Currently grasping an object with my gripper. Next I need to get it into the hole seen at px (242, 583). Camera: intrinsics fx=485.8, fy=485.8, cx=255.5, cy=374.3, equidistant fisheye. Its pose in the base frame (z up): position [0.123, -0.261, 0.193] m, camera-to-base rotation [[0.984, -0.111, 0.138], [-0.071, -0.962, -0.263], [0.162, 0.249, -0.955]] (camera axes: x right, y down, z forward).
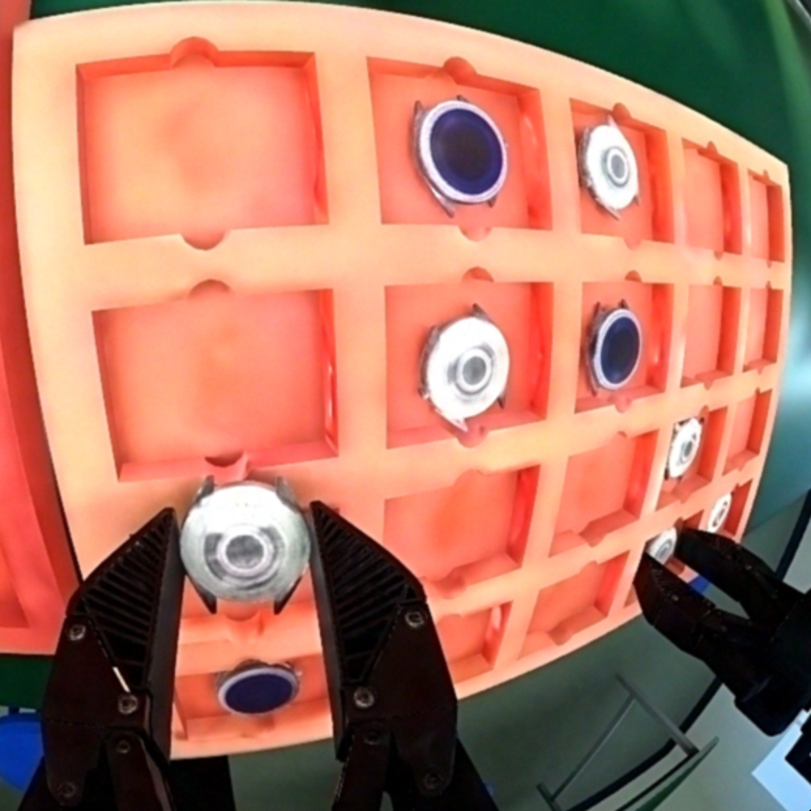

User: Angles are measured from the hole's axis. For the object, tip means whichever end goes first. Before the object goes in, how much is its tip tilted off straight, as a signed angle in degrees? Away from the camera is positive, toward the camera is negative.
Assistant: +12°
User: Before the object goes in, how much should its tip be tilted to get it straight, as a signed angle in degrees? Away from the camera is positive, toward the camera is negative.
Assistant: -12°
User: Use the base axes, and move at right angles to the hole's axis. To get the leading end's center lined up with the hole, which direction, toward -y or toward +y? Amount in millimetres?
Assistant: -y, 33.8 mm
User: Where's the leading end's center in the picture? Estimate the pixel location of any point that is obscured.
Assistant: (245, 539)
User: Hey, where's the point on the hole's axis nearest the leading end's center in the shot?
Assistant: (249, 613)
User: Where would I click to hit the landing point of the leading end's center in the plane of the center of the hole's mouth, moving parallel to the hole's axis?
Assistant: (238, 512)
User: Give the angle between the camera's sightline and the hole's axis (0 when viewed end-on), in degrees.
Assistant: 40°
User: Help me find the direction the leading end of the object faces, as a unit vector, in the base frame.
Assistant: [0.14, -0.20, -0.97]
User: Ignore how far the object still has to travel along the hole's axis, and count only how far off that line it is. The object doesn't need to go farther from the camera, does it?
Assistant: Yes, it does.
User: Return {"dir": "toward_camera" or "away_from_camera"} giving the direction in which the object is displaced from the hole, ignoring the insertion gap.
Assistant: {"dir": "toward_camera"}
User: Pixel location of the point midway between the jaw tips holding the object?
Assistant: (244, 531)
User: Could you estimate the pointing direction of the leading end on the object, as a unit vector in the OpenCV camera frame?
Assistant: [-0.01, -0.06, 1.00]
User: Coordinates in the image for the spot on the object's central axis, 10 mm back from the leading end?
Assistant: (244, 551)
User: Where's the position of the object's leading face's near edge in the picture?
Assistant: (233, 480)
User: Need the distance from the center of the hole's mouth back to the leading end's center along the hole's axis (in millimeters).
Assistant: 18.0 mm
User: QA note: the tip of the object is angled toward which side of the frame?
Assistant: Right
